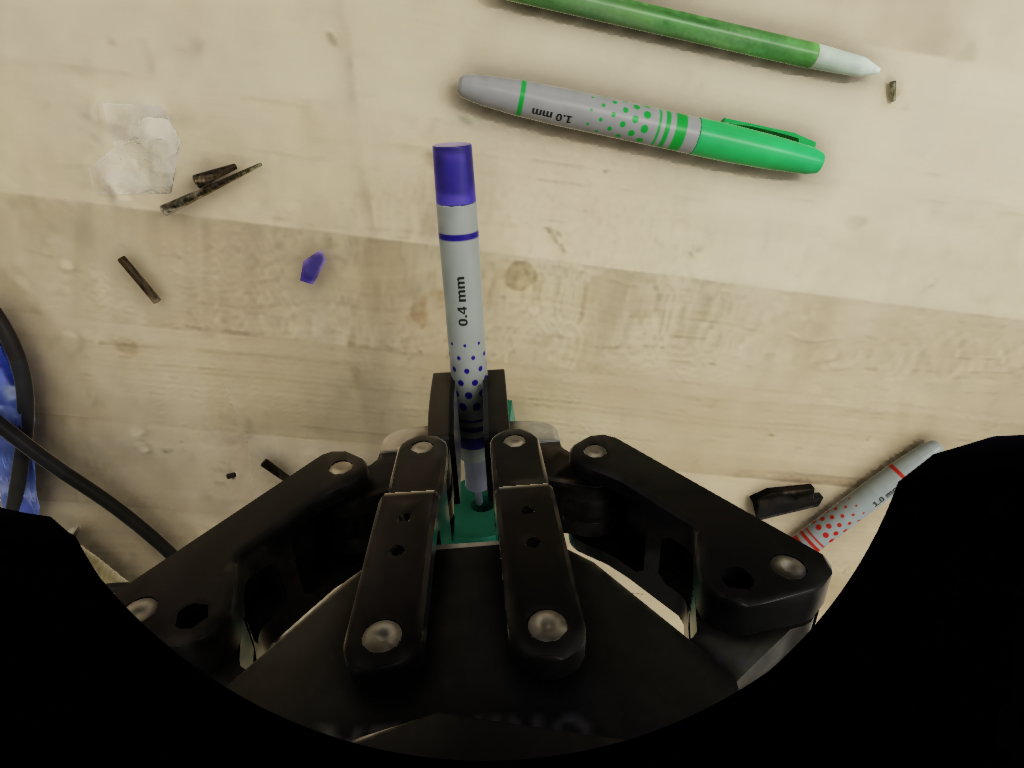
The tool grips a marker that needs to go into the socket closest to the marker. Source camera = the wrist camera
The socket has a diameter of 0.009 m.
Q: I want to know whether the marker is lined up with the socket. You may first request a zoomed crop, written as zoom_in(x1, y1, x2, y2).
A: zoom_in(420, 430, 530, 540)
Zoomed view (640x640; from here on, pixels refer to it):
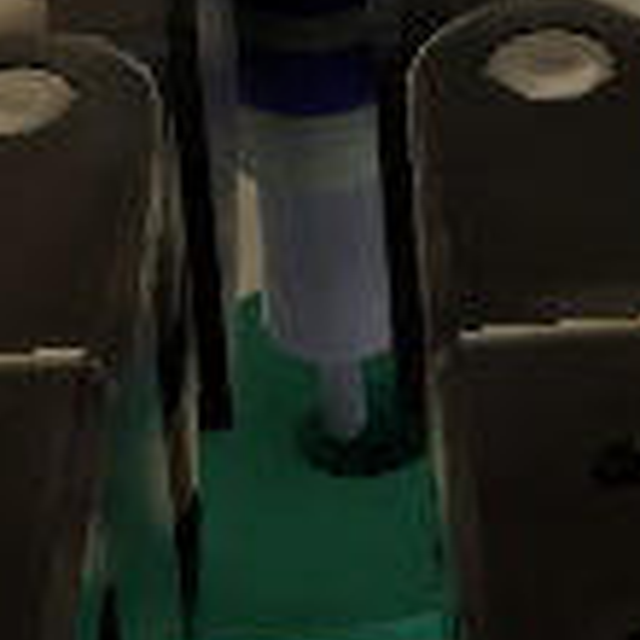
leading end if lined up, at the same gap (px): (371, 428)
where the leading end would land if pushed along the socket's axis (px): (345, 435)
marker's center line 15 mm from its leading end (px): (329, 220)
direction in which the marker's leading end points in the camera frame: [0.03, 0.88, 0.47]
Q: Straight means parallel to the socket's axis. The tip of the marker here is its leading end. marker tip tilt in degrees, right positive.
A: -6
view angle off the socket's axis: 54 degrees
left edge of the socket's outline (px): (294, 446)
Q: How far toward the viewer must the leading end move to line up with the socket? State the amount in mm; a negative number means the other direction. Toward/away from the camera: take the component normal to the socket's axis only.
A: 0.0
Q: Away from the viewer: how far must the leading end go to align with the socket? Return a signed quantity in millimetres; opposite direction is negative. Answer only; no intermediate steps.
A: 0.0
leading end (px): (345, 435)
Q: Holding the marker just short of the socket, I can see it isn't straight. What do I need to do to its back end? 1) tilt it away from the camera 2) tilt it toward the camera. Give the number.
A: 1
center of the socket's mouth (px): (371, 428)
